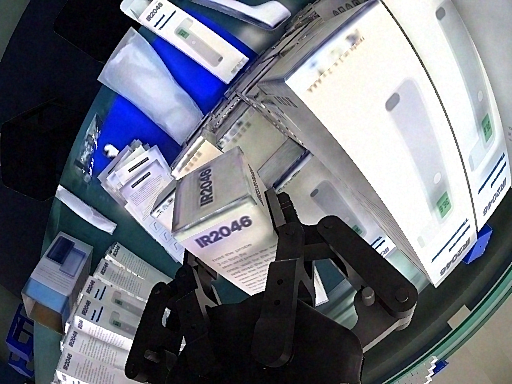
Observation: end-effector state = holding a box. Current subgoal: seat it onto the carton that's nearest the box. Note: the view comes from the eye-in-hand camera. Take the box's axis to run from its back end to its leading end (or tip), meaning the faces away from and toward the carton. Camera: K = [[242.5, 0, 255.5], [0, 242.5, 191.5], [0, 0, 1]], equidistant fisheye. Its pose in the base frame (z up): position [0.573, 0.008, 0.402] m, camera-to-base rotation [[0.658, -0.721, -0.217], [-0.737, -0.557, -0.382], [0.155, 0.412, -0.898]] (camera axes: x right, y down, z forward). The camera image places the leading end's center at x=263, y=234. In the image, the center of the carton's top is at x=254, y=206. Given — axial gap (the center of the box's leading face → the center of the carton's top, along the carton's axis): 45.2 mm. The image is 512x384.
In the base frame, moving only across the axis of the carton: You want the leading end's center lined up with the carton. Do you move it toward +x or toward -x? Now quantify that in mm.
1.3 mm +x
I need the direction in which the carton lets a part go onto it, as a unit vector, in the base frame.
[0.00, 0.00, -1.00]
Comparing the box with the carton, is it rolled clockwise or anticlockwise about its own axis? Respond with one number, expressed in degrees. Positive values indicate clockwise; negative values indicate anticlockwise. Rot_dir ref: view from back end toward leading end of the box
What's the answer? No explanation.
19.0
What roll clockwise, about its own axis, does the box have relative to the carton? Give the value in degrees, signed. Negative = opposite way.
19.0
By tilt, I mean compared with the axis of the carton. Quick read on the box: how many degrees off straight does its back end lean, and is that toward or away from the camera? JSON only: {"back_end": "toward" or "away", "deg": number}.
{"back_end": "away", "deg": 15.3}
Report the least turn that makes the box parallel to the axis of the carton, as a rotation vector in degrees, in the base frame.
[-12, 10, 0]
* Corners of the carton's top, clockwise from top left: x=199, y=134, x=322, y=231, x=294, y=258, x=169, y=175
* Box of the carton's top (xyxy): [169, 134, 322, 258]
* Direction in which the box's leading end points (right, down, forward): [-0.18, -0.64, 0.75]
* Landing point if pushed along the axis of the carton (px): x=255, y=208
